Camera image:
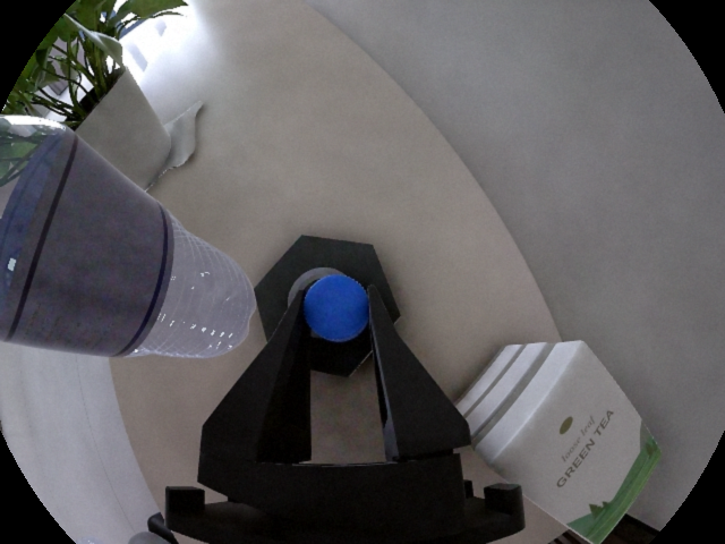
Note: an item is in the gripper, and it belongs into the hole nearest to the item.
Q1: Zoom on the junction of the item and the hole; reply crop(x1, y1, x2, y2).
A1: crop(250, 230, 420, 400)
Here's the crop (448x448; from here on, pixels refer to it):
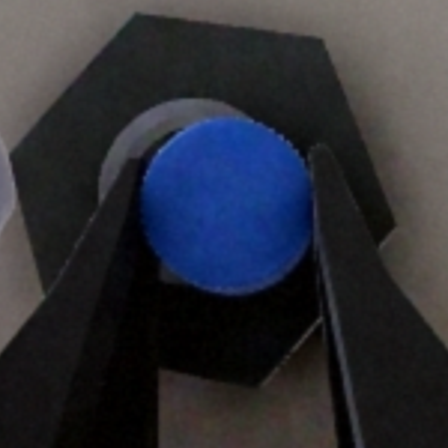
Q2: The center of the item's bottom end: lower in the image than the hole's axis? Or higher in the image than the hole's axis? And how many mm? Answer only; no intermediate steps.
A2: lower, 6 mm
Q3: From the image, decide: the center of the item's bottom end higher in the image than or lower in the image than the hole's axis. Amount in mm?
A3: lower, 6 mm
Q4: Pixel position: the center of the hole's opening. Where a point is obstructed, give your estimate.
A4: (188, 189)
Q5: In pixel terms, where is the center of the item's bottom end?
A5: (232, 212)
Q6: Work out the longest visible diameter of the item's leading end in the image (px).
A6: 165 px
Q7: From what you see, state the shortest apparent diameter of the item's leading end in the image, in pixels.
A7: 161 px
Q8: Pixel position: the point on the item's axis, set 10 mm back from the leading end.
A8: (226, 203)
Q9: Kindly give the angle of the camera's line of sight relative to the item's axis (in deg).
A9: 10 degrees
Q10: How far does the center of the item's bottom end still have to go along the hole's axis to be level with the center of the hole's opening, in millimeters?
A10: 10 mm
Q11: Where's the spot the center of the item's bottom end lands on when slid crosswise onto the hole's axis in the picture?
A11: (176, 179)
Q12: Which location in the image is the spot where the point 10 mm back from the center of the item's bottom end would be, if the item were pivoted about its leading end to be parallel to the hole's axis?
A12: (223, 203)
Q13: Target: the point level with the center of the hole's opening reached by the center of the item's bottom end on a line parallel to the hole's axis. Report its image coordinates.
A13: (240, 219)
